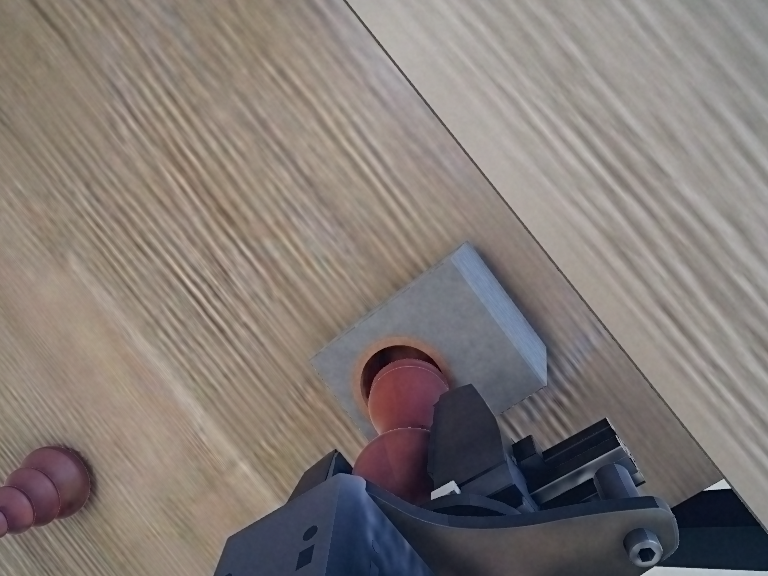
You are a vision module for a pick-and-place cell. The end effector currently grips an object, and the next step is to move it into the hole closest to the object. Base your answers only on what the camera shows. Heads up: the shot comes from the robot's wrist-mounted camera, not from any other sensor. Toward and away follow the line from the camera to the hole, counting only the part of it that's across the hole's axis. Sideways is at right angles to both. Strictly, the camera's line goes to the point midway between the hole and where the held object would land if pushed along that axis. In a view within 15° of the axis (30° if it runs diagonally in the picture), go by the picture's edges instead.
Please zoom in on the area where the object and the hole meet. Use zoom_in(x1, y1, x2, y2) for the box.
zoom_in(340, 260, 580, 500)
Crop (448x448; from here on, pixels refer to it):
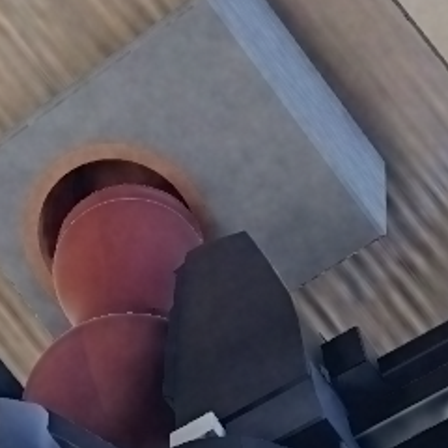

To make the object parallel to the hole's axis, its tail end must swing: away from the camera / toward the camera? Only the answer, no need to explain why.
toward

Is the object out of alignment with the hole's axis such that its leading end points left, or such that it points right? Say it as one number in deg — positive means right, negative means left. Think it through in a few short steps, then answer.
Leading end at [130, 248]
50 mm back along its center line: [133, 432]
If it were straight, that would be at [56, 376]
The difference has a component of 95.1 px right
At about 7.74 px/mm, that's 95.1 / 7.74 = 12.3 mm
Its tail end leans asin(12.3 / 50) = 14° that way, so its leading end points left
=> -14
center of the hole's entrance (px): [116, 237]
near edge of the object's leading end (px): [166, 190]
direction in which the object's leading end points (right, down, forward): [0.03, -0.33, 0.94]
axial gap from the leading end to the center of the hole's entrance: 4.4 mm
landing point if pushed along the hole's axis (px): [135, 240]
